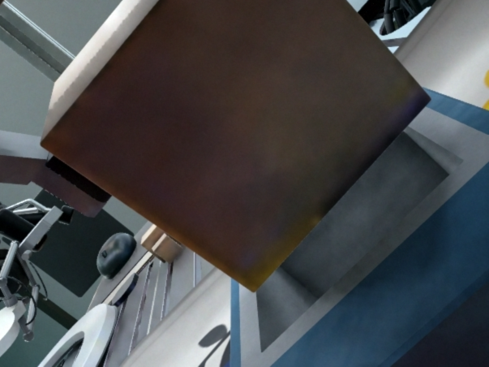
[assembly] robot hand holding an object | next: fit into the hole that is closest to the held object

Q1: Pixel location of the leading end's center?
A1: [293, 157]
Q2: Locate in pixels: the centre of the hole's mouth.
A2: [331, 212]
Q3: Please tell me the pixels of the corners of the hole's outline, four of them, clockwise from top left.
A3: [381, 110], [464, 160], [261, 353], [251, 243]
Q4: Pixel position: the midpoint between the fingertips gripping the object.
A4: [208, 80]
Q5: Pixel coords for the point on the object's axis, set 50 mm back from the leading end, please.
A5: [153, 32]
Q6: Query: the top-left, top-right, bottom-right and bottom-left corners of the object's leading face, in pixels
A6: [321, 59], [433, 99], [254, 294], [201, 195]
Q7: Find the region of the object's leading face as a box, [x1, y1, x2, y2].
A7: [201, 59, 433, 294]
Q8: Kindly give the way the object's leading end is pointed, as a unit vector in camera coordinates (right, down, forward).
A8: [0.71, 0.57, 0.42]
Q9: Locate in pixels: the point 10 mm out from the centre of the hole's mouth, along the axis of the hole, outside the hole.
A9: [304, 188]
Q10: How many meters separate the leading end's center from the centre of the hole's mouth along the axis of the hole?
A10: 0.016 m
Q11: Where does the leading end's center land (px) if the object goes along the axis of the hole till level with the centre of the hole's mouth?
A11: [333, 193]
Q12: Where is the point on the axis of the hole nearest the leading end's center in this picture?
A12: [288, 174]
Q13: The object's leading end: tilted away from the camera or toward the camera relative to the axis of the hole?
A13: Away
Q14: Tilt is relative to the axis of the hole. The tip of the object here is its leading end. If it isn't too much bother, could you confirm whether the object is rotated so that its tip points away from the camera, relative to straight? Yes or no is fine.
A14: Yes
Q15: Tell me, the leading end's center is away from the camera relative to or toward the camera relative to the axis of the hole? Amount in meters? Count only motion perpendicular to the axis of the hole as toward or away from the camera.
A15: Away, 0.008 m
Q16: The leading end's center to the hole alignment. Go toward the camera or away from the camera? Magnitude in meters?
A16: Toward, 0.008 m
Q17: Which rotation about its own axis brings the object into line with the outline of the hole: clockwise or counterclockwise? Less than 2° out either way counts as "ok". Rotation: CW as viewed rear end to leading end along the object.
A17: Clockwise
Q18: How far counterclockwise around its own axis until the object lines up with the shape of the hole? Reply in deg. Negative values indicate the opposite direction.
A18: -6.9
